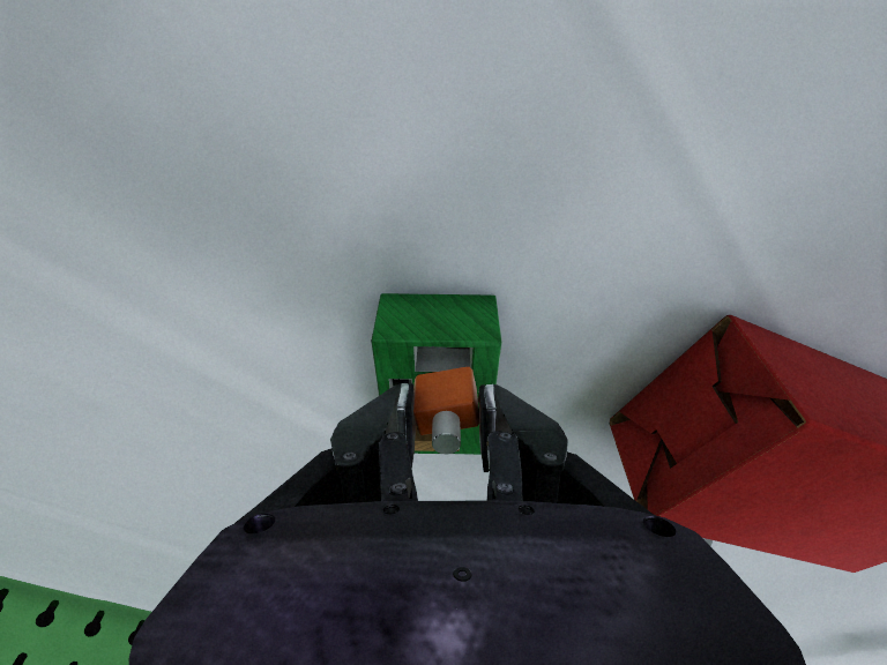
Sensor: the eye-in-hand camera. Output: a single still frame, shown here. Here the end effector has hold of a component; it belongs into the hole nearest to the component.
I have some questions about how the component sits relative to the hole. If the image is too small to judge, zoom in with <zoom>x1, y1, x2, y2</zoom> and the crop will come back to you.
<zoom>360, 260, 590, 490</zoom>
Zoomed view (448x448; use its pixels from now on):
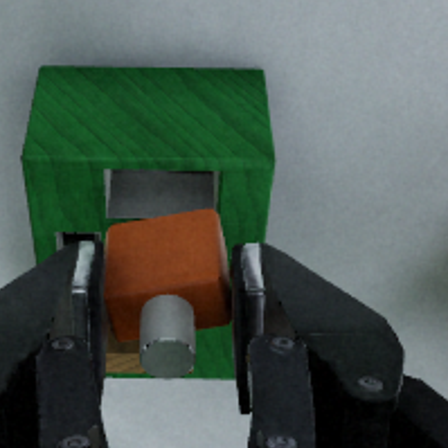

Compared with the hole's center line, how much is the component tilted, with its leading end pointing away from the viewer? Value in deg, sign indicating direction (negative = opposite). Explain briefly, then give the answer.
Leading end at (166, 237)
30 mm back along its center line: (167, 336)
If it were straight, that would be at (165, 358)
The difference has a component of 19.1 px toward the viewer
At about 3.15 px/mm, that's 19.1 / 3.15 = 6.1 mm
Its rear end leans asin(6.1 / 30) = 12° that way, so its leading end points away from the viewer
Answer: 12

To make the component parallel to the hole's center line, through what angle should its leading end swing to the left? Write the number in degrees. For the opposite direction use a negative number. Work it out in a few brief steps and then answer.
Leading end at (166, 237)
30 mm back along its center line: (167, 336)
If it were straight, that would be at (165, 358)
The difference has a component of 1.6 px to the right
At about 5.41 px/mm, that's 1.6 / 5.41 = 0.3 mm
Its rear end leans asin(0.3 / 30) = 1° that way, so its leading end points to the left
Answer: -1

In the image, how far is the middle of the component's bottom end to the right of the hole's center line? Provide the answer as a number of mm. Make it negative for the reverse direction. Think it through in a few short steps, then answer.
Leading end at (166, 237), hole at (161, 197)
Gap along the axis ≈ 15.9 mm
Pushed straight in, it lands at (167, 185)
Its miss has a component of 5.7 px to the right
Scale that way ≈ 4.36 px/mm
Offset = 5.7 / 4.36 = 1.3 mm
Answer: 1.3

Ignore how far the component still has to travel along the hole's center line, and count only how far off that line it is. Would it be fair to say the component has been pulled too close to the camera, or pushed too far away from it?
pulled

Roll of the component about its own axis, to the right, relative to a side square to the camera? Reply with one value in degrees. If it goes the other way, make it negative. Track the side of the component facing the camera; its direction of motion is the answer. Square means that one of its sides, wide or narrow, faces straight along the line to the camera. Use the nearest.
-11

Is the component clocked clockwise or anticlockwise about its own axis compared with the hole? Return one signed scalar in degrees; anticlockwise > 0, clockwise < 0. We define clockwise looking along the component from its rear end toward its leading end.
12

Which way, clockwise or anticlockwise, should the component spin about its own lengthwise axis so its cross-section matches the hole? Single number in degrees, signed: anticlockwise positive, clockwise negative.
-12

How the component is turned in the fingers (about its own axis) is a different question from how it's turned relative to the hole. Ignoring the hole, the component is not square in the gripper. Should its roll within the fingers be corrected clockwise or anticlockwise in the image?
Clockwise

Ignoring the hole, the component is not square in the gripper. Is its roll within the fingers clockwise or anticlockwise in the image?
Anticlockwise
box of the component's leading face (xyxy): [107, 203, 225, 269]
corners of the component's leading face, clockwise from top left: (107, 222), (214, 203), (225, 252), (121, 269)
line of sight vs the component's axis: 37 degrees
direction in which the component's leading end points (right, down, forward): [0.00, -0.50, 0.87]
